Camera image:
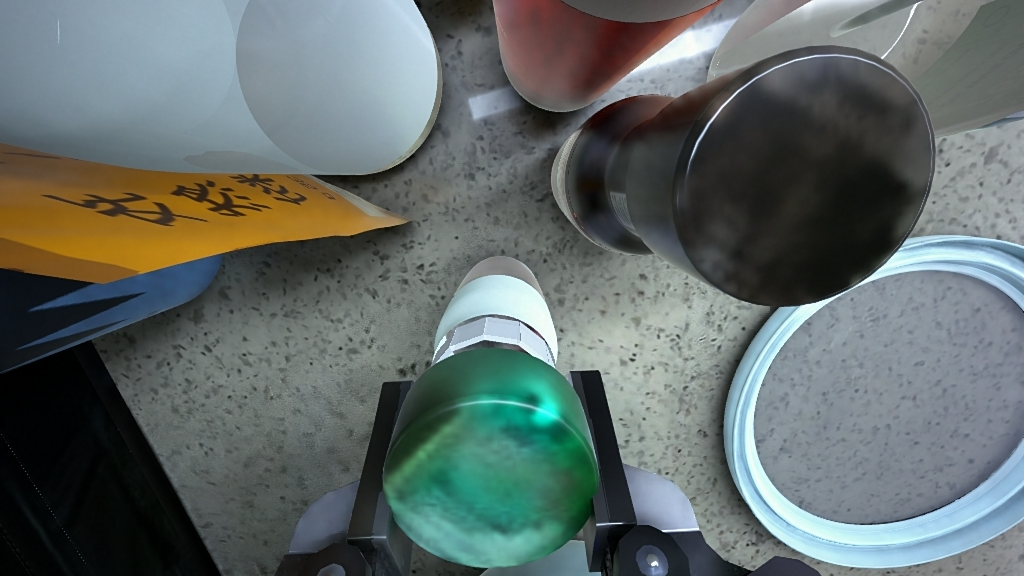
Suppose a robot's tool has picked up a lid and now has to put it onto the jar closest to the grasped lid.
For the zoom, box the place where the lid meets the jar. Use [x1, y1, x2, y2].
[320, 200, 690, 570]
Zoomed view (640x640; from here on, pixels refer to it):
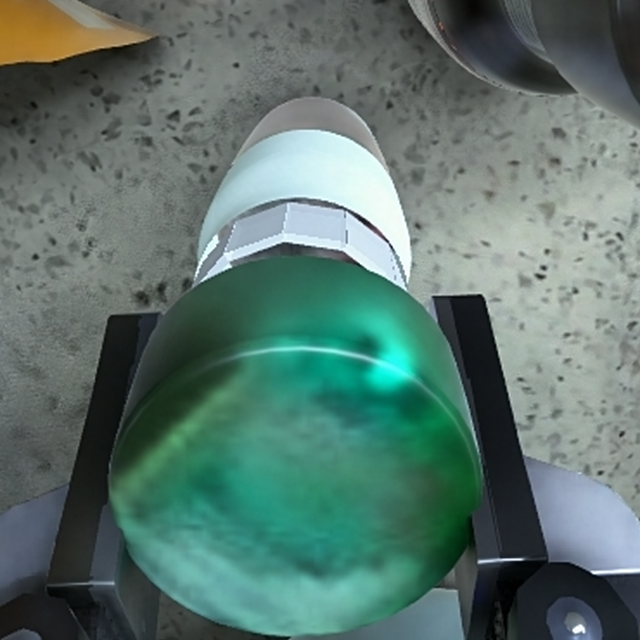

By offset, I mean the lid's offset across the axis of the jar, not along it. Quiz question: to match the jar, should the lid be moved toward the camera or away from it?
Away from it

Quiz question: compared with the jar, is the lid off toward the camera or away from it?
Toward it

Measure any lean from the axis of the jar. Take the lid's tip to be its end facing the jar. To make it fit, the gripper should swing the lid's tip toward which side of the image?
Right

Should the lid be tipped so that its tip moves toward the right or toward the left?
Its tip should move toward the right.

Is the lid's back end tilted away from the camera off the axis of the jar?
Yes
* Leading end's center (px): (299, 397)
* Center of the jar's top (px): (297, 345)
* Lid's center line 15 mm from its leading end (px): (297, 488)
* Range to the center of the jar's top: 11.7 cm
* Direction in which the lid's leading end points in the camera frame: [-0.02, -0.36, 0.93]
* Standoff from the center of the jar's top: 17.3 mm
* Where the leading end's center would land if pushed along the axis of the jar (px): (305, 332)
